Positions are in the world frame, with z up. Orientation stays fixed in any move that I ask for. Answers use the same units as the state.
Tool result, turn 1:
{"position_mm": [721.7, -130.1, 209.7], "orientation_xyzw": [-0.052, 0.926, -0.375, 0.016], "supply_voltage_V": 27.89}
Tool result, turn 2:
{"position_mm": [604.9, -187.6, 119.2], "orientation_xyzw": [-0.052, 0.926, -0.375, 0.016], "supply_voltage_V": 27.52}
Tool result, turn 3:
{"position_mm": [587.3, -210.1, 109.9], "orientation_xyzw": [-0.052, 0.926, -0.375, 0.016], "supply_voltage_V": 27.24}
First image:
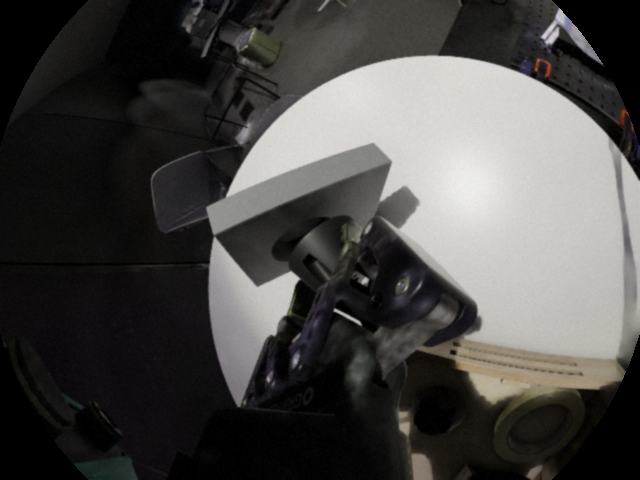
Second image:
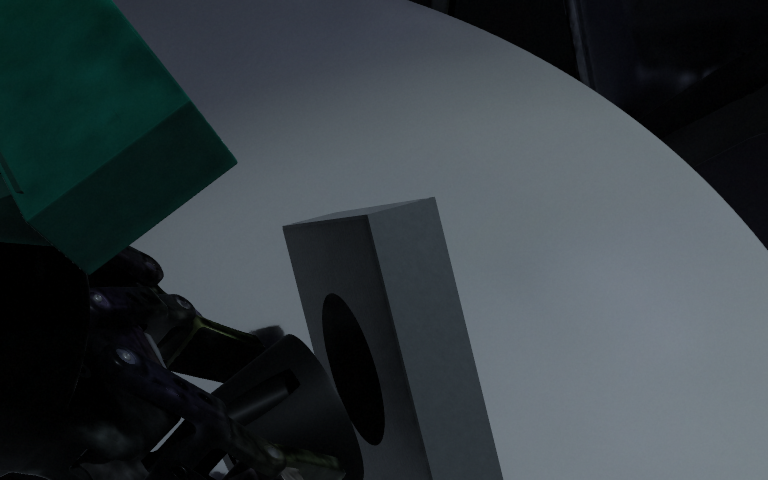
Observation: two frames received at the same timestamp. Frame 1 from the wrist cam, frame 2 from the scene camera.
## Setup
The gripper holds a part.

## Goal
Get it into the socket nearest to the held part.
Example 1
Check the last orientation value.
[-0.052, 0.926, -0.375, 0.016]
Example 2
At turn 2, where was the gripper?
[604.9, -187.6, 119.2]
